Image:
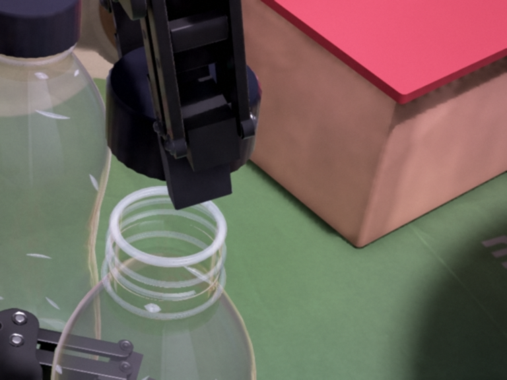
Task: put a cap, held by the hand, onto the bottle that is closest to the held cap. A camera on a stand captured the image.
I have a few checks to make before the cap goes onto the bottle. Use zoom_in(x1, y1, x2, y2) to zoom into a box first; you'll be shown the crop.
zoom_in(50, 40, 350, 340)
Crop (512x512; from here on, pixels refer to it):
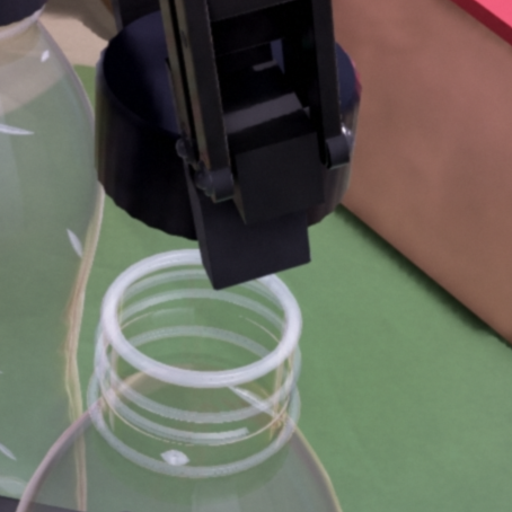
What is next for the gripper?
Shift the cap 2 mm toward the viewer. Then push it straight on.
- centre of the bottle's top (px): (202, 310)
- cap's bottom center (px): (223, 163)
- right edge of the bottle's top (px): (302, 319)
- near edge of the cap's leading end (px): (216, 244)
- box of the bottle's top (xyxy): [101, 247, 302, 380]
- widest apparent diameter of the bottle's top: 201 px
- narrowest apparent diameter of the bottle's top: 132 px
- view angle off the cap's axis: 54°
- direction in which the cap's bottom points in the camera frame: [-0.10, 0.77, 0.63]
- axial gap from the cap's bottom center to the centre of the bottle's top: 29 mm
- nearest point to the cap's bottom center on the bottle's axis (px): (214, 171)
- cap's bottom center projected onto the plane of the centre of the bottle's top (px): (210, 301)
